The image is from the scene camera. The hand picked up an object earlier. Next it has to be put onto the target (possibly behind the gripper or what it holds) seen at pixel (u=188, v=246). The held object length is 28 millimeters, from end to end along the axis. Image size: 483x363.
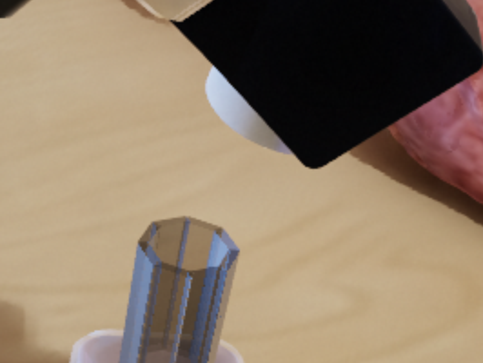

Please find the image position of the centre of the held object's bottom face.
(275,108)
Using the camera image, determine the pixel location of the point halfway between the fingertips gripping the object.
(388,36)
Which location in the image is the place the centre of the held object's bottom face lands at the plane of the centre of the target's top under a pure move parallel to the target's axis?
(241,266)
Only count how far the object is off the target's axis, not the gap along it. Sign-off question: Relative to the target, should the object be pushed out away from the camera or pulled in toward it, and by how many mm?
Out away from the camera, 2 mm
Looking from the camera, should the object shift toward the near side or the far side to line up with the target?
Far side
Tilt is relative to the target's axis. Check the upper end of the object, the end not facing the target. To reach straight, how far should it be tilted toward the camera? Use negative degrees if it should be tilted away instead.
-2°
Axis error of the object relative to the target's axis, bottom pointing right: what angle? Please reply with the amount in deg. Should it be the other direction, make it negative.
-13
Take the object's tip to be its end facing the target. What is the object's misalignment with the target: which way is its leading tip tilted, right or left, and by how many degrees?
Left, 13 degrees
